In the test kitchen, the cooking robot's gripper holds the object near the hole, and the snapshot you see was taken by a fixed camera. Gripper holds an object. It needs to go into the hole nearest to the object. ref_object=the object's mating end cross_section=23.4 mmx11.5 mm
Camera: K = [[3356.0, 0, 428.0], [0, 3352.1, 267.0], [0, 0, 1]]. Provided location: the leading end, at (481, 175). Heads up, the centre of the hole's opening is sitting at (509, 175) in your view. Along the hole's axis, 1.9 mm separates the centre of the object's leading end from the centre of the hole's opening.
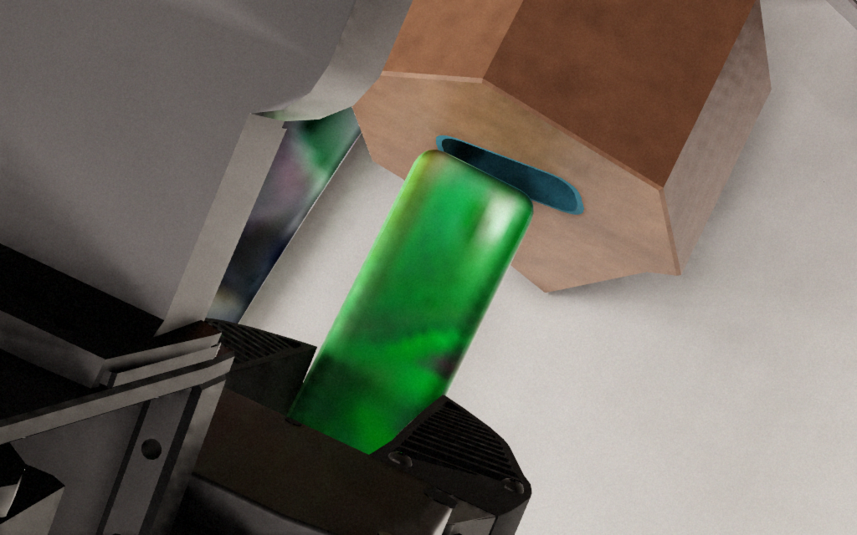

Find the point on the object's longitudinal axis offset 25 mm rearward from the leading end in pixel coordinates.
(419, 296)
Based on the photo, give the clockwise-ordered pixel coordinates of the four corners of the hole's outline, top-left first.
(437, 132), (571, 182), (580, 217), (449, 167)
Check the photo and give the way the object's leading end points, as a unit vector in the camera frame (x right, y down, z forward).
[0.44, -0.85, 0.31]
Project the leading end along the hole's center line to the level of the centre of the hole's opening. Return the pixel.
(486, 166)
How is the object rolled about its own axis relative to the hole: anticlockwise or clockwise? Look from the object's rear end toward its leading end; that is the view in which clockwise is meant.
clockwise
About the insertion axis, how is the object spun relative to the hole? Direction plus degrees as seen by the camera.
CW 16.8°
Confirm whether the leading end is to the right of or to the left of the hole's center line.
left
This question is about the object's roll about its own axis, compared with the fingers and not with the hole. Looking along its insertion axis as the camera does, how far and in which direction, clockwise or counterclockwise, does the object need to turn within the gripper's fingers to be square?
It needs to turn 9.4° counterclockwise in the fingers.
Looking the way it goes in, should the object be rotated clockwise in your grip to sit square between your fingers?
No
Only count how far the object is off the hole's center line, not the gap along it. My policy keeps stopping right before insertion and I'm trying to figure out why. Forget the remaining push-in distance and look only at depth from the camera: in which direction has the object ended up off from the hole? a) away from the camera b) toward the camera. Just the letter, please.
a
